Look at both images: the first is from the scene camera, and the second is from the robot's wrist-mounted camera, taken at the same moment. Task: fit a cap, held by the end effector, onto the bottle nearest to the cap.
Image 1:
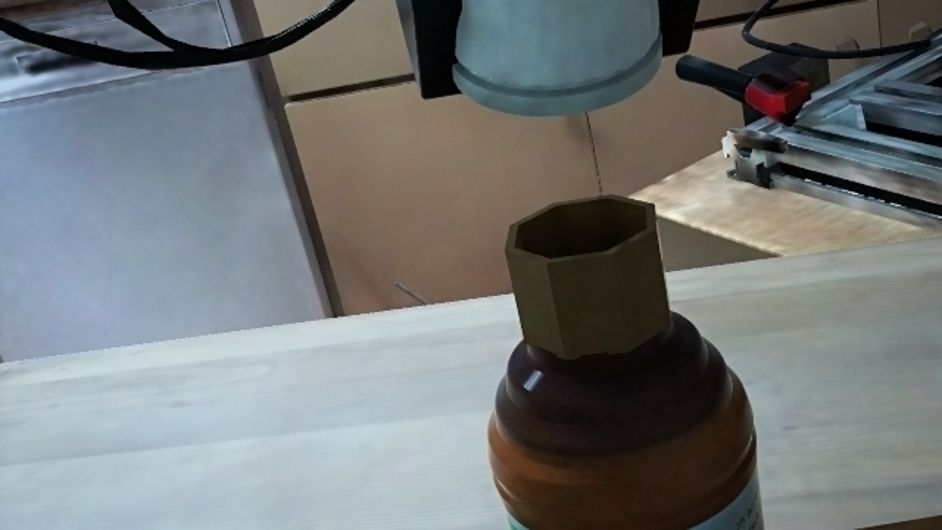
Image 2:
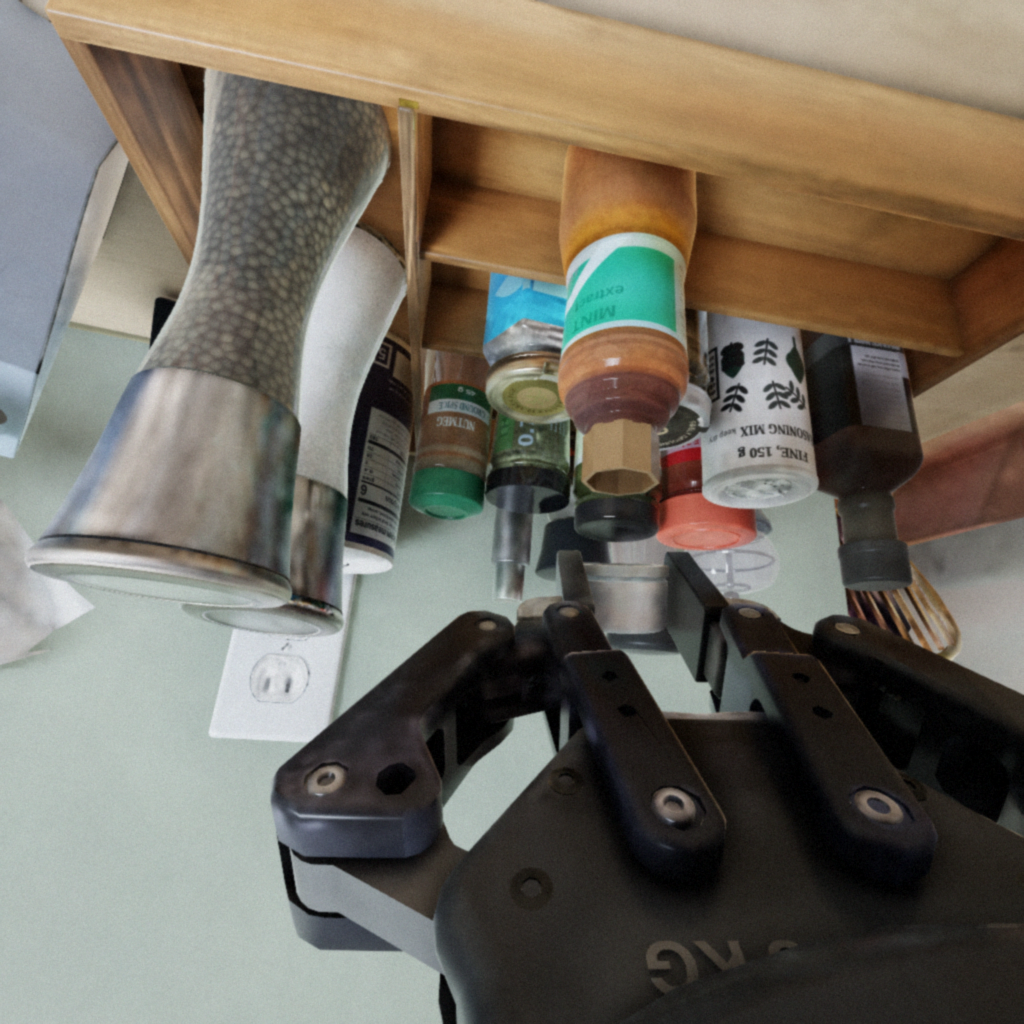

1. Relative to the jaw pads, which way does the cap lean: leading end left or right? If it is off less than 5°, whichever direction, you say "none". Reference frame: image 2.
none

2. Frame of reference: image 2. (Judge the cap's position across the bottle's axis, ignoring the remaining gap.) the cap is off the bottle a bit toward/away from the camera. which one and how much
away, 1.8 mm

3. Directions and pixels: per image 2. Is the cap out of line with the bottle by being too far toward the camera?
No

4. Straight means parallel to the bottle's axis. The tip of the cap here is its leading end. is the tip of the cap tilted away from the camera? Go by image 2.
no

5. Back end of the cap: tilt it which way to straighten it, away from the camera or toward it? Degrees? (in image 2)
Toward the camera, 15°

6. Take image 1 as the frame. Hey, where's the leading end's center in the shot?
[556, 61]

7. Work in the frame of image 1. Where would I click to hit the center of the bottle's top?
[581, 227]

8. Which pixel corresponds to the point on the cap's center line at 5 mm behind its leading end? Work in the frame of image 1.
[554, 30]

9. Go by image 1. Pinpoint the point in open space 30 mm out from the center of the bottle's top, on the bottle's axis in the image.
[546, 37]

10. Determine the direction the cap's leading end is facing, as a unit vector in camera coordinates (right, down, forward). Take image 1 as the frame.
[0.10, 0.78, 0.62]

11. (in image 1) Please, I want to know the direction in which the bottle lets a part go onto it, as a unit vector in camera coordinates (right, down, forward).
[0.20, 0.89, 0.40]

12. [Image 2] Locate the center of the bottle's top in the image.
[620, 482]

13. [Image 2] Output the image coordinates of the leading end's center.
[619, 564]

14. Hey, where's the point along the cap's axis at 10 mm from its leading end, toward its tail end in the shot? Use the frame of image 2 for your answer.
[619, 596]

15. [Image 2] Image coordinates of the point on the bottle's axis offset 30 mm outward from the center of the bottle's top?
[618, 573]

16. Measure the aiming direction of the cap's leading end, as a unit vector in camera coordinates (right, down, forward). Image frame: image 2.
[0.02, -1.00, 0.07]

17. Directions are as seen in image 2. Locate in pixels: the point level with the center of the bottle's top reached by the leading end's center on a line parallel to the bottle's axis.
[620, 484]

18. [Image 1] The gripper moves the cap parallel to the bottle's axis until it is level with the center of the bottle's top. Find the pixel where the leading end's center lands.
[586, 230]

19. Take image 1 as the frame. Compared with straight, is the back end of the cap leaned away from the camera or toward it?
Toward the camera

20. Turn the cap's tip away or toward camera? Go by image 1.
toward
